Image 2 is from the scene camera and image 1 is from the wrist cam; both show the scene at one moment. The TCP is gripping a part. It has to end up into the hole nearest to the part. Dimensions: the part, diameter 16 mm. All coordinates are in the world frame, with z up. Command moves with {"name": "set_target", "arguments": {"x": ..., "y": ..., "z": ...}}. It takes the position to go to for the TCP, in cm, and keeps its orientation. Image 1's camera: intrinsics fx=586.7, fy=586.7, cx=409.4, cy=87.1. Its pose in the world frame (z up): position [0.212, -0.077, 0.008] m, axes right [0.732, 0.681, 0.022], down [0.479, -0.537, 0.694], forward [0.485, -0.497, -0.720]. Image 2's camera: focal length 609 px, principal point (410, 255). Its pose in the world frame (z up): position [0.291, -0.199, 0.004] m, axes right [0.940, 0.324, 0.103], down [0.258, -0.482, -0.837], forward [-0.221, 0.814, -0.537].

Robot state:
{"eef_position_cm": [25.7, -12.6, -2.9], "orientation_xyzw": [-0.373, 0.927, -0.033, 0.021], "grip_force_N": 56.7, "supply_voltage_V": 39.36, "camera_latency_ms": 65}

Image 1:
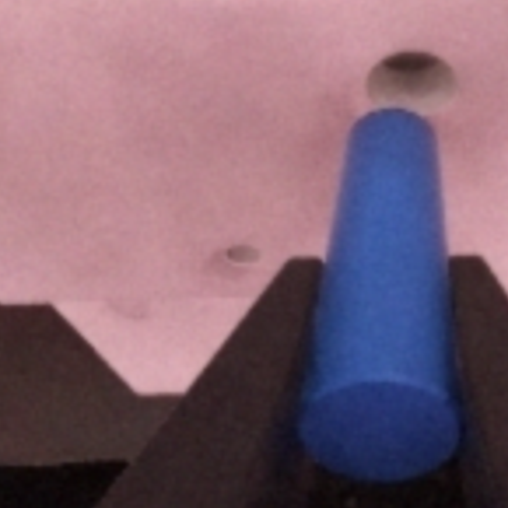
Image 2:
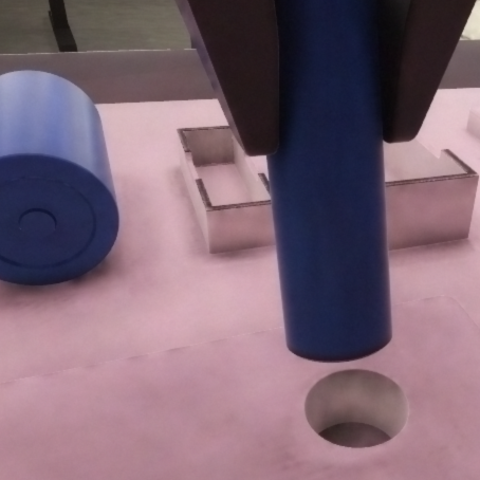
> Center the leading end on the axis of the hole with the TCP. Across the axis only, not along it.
{"name": "set_target", "arguments": {"x": 26.0, "y": -12.4, "z": -2.9}}

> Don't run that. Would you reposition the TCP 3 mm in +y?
{"name": "set_target", "arguments": {"x": 25.7, "y": -12.3, "z": -2.9}}
